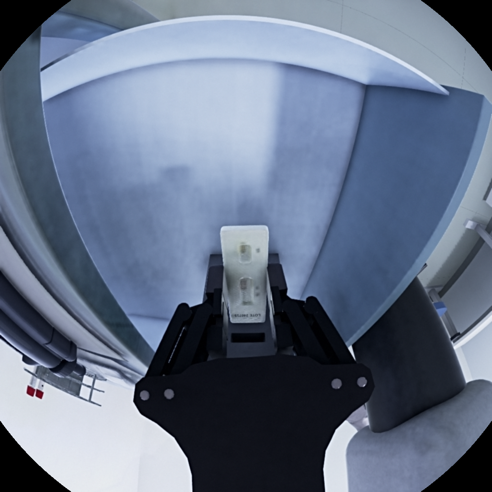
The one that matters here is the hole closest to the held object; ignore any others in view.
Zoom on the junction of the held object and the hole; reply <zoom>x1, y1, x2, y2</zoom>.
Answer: <zoom>180, 210, 350, 380</zoom>
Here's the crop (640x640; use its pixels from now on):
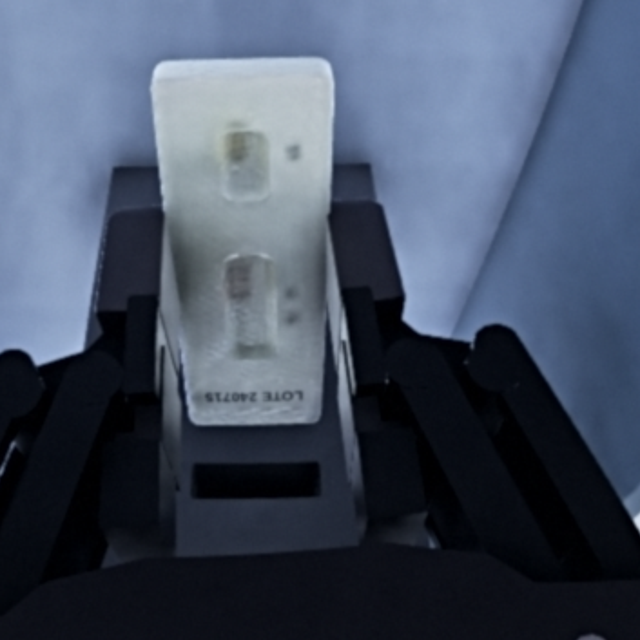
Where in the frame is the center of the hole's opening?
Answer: (255, 480)
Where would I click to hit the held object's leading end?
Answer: (255, 414)
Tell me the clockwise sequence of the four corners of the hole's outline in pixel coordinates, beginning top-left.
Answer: (191, 463), (319, 461), (322, 496), (190, 498)
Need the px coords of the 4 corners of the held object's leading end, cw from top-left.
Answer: (192, 404), (318, 402), (320, 423), (190, 426)
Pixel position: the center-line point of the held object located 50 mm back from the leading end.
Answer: (246, 185)
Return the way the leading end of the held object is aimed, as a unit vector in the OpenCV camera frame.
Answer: [0.03, 0.86, 0.51]
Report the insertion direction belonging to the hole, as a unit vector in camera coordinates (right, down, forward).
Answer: [0.01, 0.75, 0.66]
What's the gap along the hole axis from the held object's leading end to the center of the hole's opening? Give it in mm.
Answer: 22 mm
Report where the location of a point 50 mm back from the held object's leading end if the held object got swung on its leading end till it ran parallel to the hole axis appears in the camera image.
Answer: (253, 229)
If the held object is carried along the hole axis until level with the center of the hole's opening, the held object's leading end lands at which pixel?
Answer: (255, 466)
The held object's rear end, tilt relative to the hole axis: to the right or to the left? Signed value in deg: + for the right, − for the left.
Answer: -1
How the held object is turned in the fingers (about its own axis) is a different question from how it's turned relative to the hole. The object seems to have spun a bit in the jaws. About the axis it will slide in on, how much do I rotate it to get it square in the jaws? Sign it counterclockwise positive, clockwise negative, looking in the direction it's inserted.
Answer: 2°
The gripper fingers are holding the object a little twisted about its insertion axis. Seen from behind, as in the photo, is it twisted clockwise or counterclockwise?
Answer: Clockwise
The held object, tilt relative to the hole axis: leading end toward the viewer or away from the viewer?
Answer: toward
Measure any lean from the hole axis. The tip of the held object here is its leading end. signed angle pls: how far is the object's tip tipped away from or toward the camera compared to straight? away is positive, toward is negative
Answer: -10°
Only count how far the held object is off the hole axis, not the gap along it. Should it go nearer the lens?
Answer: Yes
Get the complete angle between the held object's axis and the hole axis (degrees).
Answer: 10°
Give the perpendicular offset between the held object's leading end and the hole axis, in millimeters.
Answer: 3 mm
